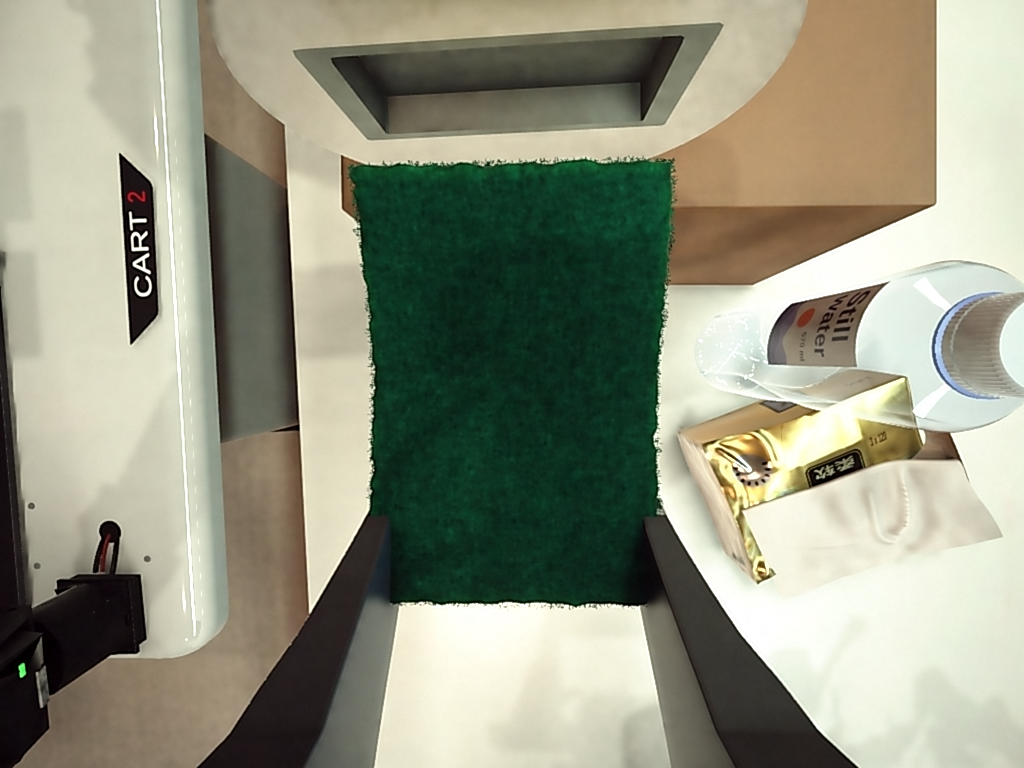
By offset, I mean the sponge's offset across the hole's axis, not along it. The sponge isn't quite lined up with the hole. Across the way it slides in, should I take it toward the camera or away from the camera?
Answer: away
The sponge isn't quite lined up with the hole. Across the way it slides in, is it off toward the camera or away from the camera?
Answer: toward
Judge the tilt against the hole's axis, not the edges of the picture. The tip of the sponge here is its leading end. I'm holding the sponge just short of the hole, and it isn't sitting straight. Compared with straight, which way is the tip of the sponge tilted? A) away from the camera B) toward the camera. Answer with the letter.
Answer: B
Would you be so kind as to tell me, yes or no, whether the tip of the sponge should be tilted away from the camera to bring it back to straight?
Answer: Yes
